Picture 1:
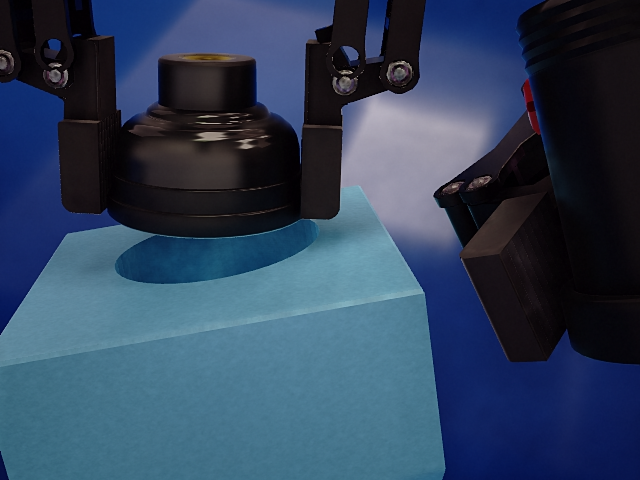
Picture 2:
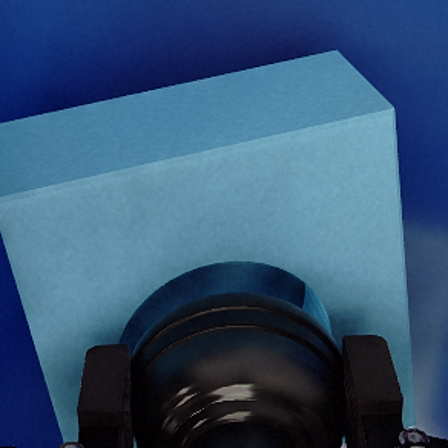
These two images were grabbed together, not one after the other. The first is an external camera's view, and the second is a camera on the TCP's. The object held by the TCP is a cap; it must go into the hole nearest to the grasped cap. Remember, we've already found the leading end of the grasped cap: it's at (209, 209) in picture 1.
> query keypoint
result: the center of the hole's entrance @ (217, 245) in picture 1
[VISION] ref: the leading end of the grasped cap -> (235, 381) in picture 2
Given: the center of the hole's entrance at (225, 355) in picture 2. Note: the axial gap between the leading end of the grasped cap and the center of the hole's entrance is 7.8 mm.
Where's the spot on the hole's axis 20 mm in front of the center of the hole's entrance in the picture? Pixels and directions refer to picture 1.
(199, 152)
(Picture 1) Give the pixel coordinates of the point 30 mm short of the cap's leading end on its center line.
(207, 63)
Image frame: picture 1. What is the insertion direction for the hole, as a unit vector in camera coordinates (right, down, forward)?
[0.15, 0.94, 0.30]
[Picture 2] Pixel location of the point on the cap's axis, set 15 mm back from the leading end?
(239, 436)
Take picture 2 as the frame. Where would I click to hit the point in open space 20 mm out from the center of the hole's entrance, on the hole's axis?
(248, 423)
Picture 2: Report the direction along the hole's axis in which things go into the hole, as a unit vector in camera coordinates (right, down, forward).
[-0.19, -0.43, 0.88]
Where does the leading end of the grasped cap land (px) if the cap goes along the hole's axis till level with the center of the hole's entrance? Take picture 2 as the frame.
(227, 356)
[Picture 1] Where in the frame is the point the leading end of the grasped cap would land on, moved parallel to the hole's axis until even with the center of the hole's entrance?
(216, 245)
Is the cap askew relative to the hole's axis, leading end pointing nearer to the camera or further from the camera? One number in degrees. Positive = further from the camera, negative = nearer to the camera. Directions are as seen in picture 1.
+2
